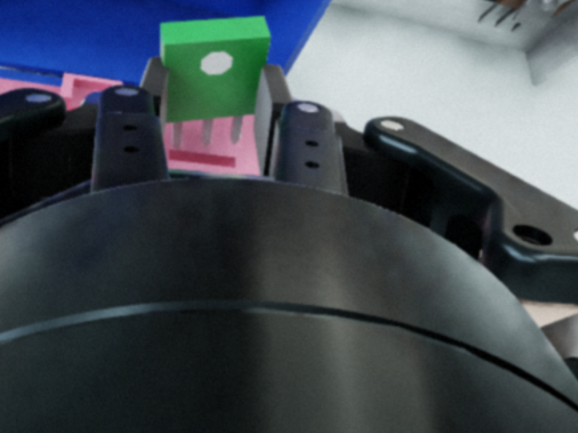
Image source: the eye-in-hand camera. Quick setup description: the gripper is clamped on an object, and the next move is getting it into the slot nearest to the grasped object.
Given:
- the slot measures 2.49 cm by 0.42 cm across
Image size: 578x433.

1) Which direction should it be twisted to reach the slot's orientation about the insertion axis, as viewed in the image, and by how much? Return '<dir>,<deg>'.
clockwise,9
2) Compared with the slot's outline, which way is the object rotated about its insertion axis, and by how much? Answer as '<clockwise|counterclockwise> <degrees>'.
counterclockwise 9
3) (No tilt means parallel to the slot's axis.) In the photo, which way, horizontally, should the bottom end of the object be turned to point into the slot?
Left
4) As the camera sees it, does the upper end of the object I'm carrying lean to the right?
No
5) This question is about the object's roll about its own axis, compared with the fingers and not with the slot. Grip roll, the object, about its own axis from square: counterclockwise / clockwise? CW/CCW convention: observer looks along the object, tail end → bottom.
counterclockwise
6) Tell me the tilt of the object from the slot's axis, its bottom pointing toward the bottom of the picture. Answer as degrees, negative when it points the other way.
13
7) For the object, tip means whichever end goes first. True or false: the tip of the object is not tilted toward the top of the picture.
True
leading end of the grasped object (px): x=205, y=146
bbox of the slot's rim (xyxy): [168, 149, 235, 166]
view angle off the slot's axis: 27°
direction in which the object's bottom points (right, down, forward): [-0.09, 0.68, 0.72]
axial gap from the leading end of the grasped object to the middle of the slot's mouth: 11.0 mm
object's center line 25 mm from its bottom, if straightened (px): x=227, y=115
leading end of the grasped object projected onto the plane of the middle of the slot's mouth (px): x=197, y=158
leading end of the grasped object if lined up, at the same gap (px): x=211, y=146
